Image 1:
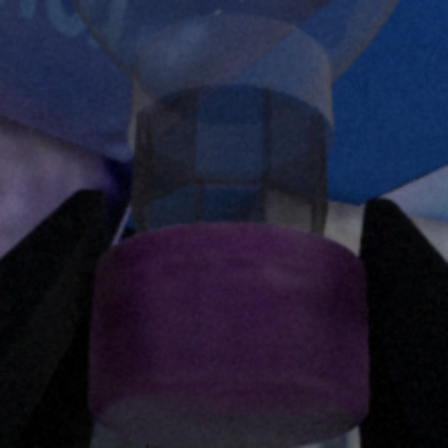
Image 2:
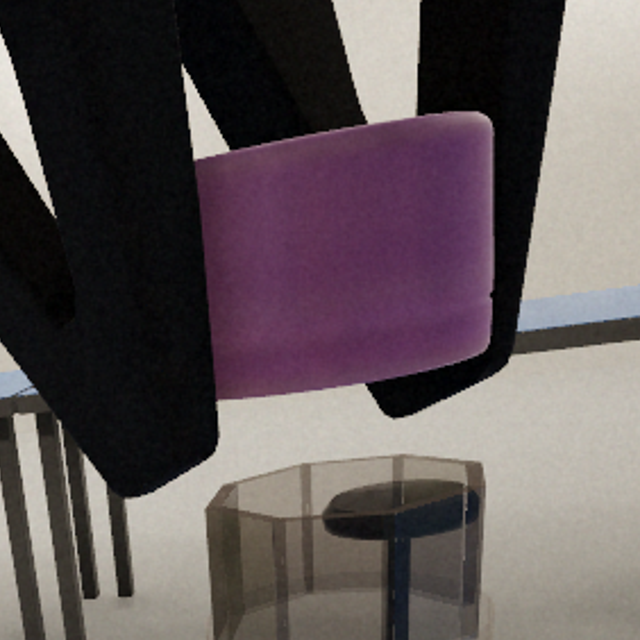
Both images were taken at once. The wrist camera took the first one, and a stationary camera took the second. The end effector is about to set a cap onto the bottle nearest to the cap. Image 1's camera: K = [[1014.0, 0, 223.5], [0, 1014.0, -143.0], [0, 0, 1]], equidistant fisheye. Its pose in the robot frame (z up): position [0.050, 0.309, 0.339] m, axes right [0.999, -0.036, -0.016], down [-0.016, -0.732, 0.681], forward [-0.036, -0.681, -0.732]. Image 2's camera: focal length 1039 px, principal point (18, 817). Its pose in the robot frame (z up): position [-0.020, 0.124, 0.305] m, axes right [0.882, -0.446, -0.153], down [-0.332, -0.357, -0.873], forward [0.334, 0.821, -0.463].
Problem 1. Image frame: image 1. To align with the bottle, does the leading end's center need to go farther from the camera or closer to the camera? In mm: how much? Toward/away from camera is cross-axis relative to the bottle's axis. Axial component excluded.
5.2 mm farther
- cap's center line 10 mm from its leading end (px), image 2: (301, 244)
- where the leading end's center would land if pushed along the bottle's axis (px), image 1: (231, 205)
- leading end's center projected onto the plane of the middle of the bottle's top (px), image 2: (307, 479)
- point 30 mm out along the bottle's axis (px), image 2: (340, 83)
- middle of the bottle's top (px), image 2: (343, 485)
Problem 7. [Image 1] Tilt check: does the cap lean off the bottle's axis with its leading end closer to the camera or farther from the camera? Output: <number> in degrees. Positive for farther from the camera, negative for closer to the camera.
0
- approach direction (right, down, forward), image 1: [0.02, -0.68, 0.73]
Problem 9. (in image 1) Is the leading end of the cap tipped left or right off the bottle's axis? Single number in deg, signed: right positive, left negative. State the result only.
0
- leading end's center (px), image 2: (304, 370)
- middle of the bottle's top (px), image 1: (229, 224)
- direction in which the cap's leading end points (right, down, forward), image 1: [0.02, -0.68, 0.73]
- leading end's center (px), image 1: (230, 279)
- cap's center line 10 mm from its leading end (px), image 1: (229, 362)
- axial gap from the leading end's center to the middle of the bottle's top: 9.5 mm
